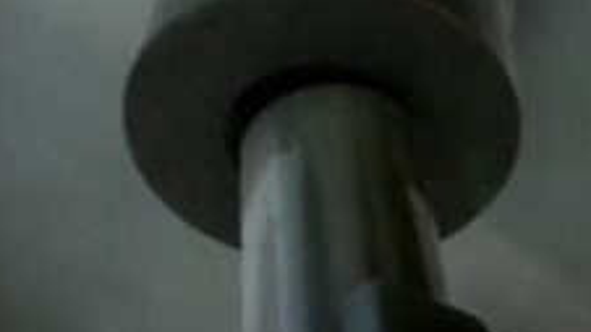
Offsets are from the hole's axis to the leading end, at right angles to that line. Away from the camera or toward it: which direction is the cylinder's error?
Toward the camera.

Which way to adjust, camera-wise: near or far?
Far.

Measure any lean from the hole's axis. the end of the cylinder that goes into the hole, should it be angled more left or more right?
right

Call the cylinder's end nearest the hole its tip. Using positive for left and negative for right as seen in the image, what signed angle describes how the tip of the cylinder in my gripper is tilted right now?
7°

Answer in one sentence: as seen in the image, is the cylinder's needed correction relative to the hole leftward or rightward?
Its needed correction is leftward.
